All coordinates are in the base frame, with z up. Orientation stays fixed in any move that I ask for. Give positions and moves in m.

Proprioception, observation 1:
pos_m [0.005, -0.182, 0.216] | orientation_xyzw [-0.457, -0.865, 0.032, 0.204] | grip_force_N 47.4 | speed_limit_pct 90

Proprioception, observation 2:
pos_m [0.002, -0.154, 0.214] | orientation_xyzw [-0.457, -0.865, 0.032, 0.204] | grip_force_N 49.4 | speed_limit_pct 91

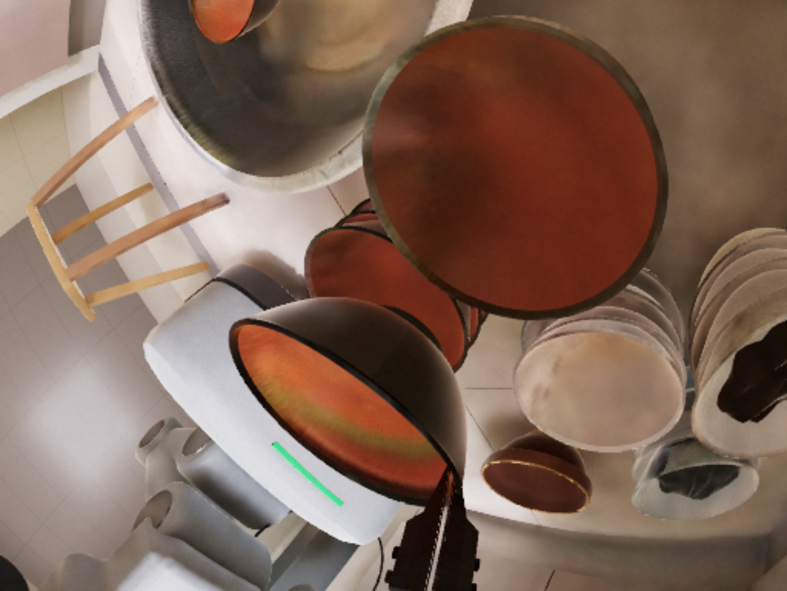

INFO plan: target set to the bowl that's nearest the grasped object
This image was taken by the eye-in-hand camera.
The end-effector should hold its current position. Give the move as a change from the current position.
[0.000, 0.000, 0.000]
